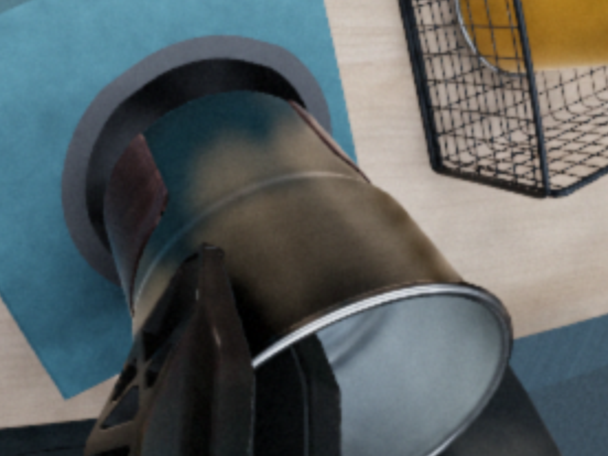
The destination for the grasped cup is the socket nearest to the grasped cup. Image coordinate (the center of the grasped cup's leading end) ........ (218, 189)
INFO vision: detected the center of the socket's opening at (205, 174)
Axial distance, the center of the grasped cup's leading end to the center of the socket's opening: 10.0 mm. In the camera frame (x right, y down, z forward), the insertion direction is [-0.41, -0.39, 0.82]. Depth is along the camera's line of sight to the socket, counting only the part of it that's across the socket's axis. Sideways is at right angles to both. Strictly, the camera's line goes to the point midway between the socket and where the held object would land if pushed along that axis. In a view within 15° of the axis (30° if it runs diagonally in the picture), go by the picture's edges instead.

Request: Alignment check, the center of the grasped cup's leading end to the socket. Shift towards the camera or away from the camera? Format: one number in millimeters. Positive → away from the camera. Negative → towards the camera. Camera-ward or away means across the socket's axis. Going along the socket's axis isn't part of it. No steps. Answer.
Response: 0.6
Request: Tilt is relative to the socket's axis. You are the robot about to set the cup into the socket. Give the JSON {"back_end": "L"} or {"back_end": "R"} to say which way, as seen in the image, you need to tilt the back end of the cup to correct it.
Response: {"back_end": "R"}
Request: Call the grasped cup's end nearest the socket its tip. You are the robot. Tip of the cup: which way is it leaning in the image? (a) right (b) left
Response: a
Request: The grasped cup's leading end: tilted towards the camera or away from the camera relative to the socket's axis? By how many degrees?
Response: towards, 4°
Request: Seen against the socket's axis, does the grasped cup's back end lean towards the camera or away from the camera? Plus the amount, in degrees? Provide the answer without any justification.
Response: away, 4°
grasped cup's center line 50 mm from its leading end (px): (288, 314)
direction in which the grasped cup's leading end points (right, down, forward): [-0.33, -0.52, 0.79]
